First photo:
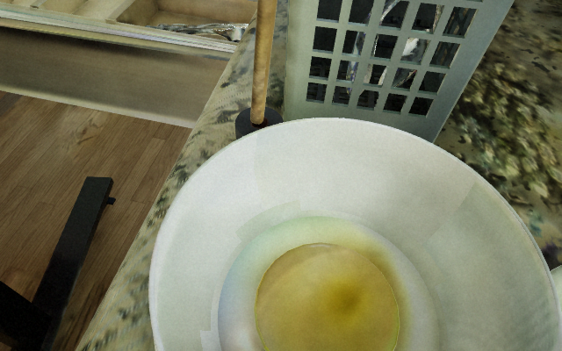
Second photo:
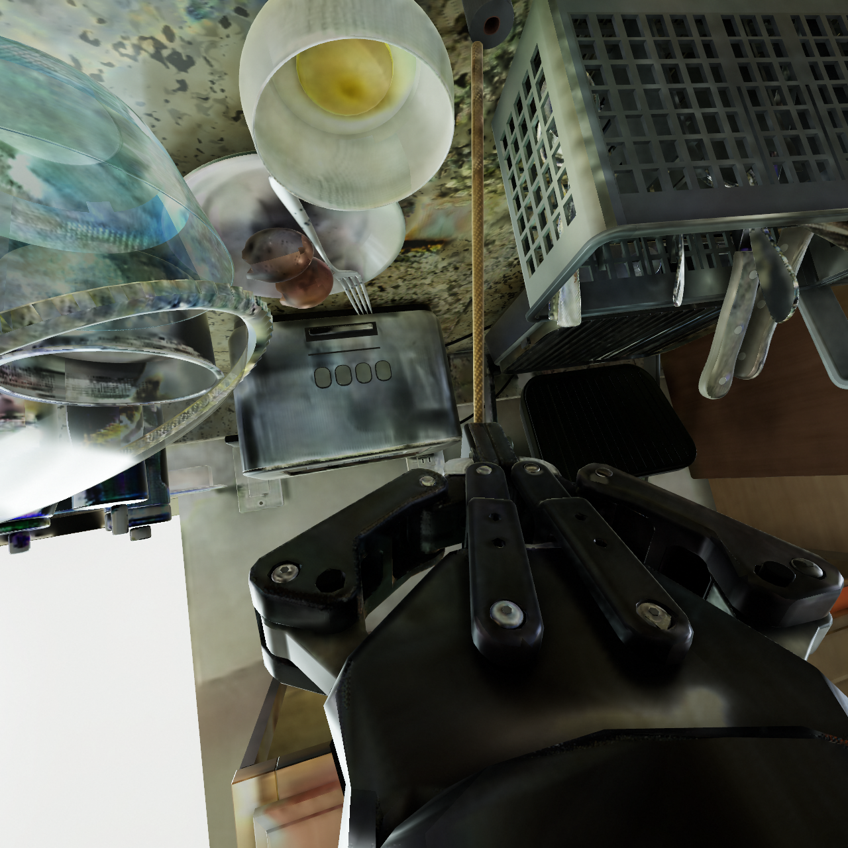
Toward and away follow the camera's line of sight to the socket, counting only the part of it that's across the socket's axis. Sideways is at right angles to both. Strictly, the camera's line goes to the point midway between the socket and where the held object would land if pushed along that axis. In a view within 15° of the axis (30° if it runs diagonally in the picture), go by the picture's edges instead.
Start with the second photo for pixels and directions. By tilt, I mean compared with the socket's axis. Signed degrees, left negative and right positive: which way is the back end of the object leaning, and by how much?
-11°
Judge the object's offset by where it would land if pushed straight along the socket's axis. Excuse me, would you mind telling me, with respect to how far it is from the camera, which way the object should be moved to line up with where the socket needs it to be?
Farther from the camera
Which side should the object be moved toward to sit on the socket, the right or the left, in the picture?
right
